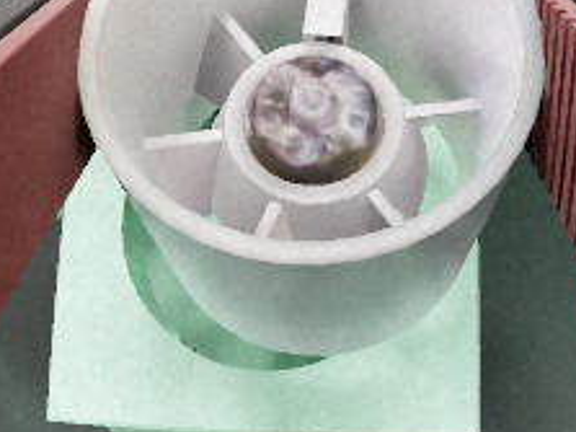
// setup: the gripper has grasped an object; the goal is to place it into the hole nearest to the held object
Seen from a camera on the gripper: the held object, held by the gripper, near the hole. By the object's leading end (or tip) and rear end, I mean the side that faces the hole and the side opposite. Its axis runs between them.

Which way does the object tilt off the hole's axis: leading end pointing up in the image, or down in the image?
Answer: down
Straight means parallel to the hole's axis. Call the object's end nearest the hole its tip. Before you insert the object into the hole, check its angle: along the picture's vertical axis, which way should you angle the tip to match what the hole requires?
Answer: Up
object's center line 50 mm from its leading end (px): [310, 54]
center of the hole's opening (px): [267, 221]
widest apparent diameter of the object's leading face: 314 px
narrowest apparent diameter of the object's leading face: 293 px
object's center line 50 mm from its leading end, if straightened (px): [308, 95]
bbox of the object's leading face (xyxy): [160, 60, 475, 356]
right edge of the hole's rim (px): [417, 220]
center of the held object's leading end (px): [317, 199]
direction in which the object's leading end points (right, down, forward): [0.01, 0.42, 0.91]
